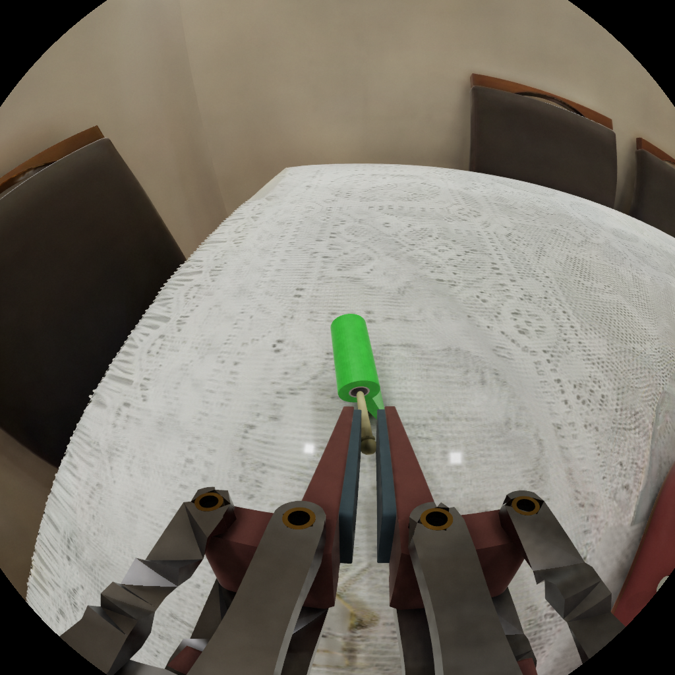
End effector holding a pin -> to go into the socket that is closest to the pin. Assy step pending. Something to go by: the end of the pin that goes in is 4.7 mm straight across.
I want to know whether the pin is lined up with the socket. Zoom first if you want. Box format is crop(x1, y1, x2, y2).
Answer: crop(320, 350, 420, 450)
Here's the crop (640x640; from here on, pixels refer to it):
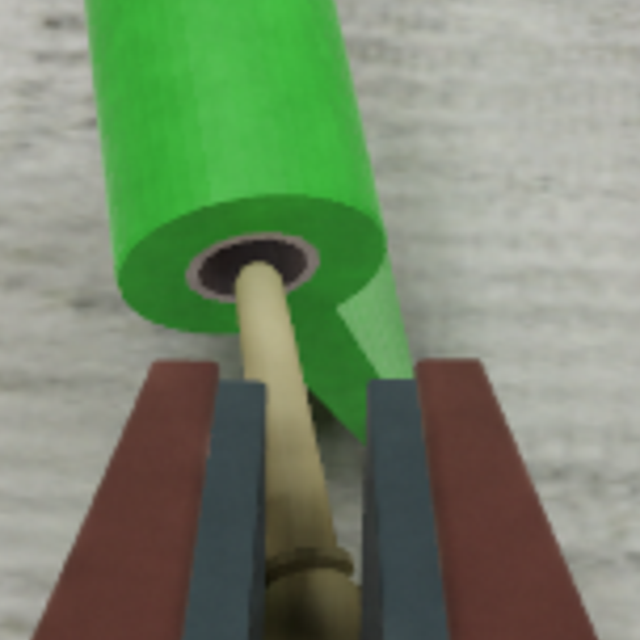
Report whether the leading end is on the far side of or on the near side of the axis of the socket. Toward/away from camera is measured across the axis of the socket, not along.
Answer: near side
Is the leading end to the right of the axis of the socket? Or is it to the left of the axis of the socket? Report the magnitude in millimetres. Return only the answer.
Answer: 0.2 mm right
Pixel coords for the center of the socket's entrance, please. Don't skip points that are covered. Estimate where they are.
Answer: (252, 268)
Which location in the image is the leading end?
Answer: (256, 271)
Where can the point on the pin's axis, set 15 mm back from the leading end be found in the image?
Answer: (287, 457)
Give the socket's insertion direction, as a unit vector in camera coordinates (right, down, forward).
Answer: [-0.10, -0.74, 0.66]
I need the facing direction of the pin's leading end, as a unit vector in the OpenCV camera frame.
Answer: [-0.10, -0.74, 0.67]
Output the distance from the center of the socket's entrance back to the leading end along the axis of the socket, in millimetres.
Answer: 1.7
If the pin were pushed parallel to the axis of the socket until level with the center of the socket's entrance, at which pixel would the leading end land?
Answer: (253, 251)
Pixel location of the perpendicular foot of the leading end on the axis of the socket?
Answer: (255, 288)
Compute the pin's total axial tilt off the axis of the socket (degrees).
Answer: 0.4
